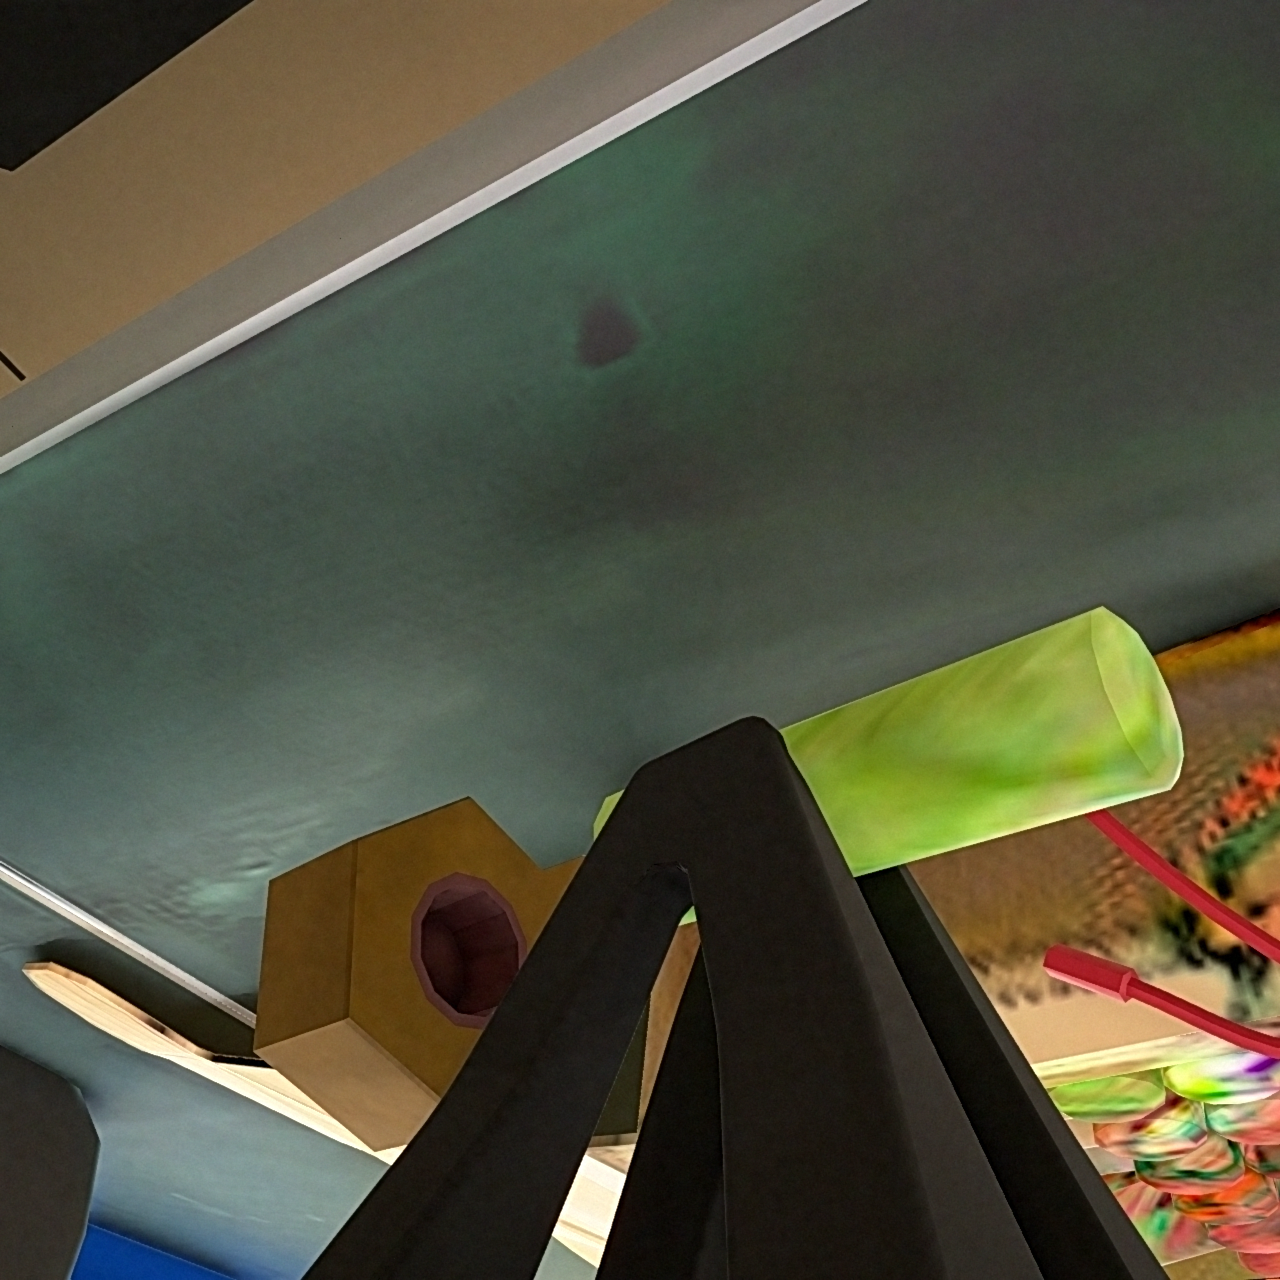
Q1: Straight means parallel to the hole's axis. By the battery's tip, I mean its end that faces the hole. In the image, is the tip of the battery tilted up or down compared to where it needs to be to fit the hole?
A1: up

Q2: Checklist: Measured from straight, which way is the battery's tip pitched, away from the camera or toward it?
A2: The tip is pitched 2° away from the camera.

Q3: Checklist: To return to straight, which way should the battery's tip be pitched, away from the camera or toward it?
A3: The tip should be pitched 2° toward the camera.

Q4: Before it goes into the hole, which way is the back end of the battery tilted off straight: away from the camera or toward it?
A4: The back end is tilted 2° toward the camera.

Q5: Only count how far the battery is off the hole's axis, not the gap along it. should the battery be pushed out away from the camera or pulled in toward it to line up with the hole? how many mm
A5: pushed out away from the camera, 6.7 mm

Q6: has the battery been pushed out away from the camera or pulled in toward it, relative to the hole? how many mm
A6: pulled in toward the camera, 6.7 mm

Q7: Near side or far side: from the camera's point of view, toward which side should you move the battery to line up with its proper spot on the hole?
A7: Far side

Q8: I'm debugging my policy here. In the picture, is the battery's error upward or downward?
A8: Upward

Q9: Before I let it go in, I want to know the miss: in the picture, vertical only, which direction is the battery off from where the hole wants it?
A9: Up

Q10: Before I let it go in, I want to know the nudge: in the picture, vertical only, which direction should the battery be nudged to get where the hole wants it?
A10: Down
